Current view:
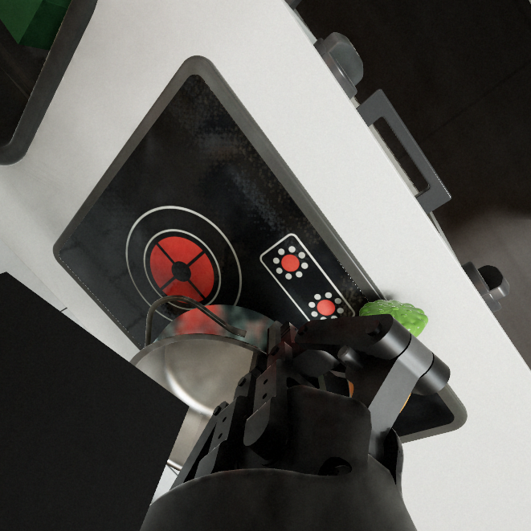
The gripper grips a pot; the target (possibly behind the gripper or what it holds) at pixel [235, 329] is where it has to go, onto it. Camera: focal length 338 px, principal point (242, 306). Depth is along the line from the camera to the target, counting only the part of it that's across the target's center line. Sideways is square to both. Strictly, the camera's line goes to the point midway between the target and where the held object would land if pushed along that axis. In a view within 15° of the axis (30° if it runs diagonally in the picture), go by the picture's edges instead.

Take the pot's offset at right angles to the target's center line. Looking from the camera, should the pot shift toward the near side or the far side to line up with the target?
Near side
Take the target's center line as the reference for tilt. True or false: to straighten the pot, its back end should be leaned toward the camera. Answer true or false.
false
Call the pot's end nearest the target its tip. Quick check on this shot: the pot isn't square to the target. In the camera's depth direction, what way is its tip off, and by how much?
Away from the camera, 5°
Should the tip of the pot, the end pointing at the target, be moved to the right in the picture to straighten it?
Yes
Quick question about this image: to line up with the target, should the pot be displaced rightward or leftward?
It should be displaced leftward.
